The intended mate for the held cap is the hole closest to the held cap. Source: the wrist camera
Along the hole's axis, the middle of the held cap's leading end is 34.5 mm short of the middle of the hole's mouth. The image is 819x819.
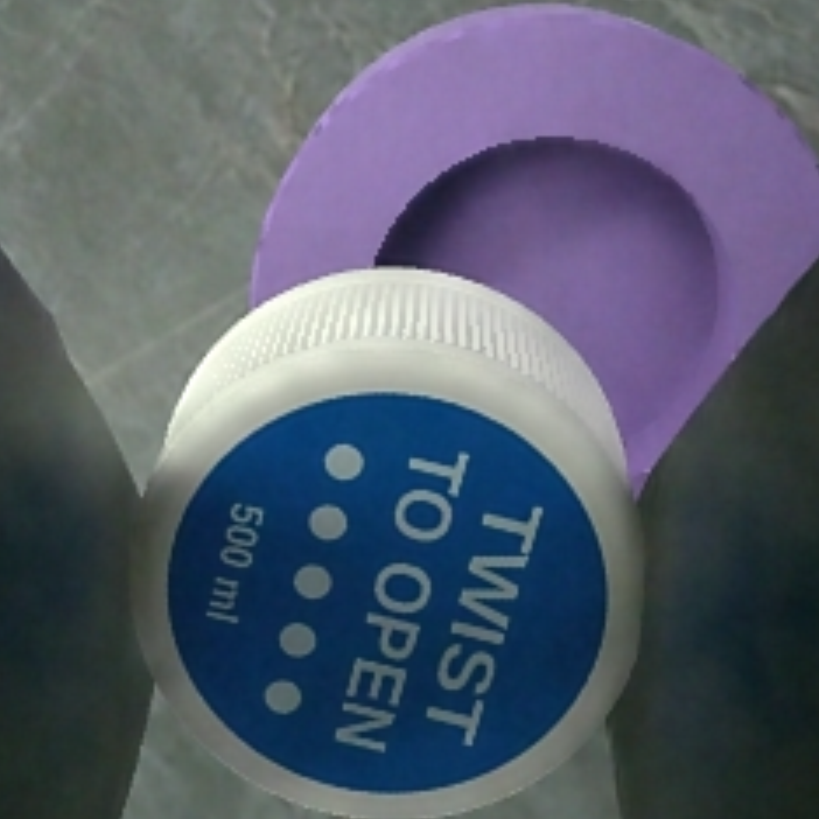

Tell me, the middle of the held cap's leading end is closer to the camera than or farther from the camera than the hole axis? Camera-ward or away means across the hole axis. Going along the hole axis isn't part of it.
Farther
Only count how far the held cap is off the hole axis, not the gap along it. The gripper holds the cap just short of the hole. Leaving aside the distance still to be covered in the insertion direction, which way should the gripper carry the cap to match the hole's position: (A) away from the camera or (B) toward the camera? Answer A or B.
B
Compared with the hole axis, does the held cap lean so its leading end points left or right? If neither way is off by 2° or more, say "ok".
ok
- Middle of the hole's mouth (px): (550, 321)
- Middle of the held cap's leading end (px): (392, 489)
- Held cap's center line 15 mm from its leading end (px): (386, 595)
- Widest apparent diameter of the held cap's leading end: 461 px
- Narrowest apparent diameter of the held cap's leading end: 426 px
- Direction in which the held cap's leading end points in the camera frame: [0.05, -0.25, 0.97]
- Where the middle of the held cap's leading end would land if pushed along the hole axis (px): (404, 346)
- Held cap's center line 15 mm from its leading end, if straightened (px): (385, 587)
